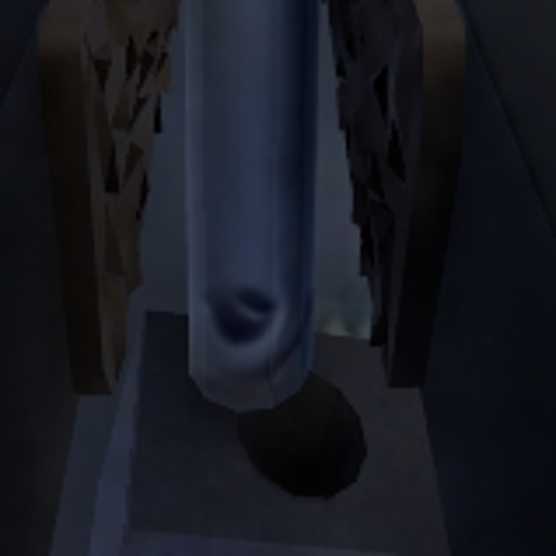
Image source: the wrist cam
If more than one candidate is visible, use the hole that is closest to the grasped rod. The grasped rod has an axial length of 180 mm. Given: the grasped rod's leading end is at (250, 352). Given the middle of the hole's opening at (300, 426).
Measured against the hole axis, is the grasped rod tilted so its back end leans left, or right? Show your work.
Leading end at (250, 352)
30 mm back along its center line: (251, 112)
If it were straight, that would be at (317, 115)
The difference has a component of 63.1 px left
At about 9.41 px/mm, that's 63.1 / 9.41 = 6.7 mm
Its back end leans asin(6.7 / 30) = 13° that way, so its leading end points right
Final answer: Left
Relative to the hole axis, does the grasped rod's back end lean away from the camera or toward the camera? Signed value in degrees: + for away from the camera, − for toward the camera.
-5
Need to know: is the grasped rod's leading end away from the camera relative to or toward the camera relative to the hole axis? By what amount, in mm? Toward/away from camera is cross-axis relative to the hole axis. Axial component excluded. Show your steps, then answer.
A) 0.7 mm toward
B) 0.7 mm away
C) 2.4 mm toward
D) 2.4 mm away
Leading end at (250, 352), hole at (300, 426)
Gap along the axis ≈ 3.6 mm
Pushed straight in, it lands at (242, 380)
Its miss has a component of 18.7 px away from the camera
Scale that way ≈ 7.89 px/mm
Offset = 18.7 / 7.89 = 2.4 mm
Final answer: D
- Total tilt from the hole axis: 14°
